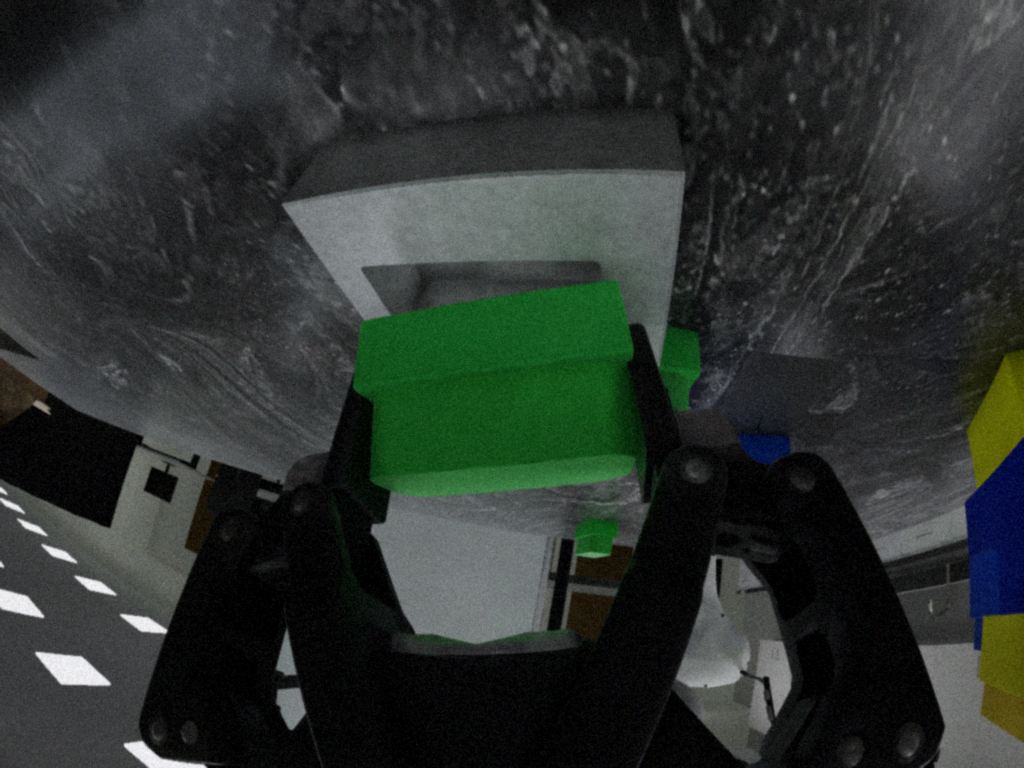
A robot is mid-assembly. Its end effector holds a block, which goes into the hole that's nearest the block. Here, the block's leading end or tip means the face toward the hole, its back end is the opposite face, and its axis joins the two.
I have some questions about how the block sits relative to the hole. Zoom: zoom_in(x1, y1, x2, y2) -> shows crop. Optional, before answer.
zoom_in(200, 150, 670, 620)
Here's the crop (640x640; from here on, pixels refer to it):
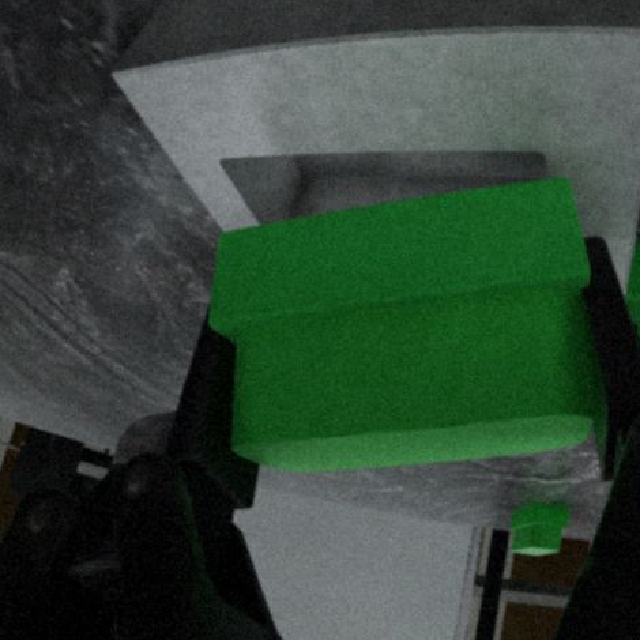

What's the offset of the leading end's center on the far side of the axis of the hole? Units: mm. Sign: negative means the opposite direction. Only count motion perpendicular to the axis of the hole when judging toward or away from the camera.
-2.6

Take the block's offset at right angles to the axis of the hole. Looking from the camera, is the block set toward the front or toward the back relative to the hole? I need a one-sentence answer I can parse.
It is set toward the front.

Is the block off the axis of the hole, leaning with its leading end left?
yes

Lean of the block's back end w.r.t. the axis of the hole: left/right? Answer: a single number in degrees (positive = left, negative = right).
-13.5

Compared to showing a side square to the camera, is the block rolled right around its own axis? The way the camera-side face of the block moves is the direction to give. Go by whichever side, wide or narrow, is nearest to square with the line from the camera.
no

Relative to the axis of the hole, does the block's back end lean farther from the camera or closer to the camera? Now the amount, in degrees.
farther, 0.7°

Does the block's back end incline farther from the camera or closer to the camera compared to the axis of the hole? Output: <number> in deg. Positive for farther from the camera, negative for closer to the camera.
0.7

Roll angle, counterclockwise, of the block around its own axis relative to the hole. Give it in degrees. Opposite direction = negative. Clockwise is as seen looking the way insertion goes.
-0.7
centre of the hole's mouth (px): [386, 207]
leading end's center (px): [403, 247]
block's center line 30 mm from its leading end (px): [410, 400]
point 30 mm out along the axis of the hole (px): [353, 340]
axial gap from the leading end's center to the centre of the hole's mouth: 10.2 mm
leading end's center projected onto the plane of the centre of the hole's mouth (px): [412, 206]
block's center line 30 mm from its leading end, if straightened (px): [369, 394]
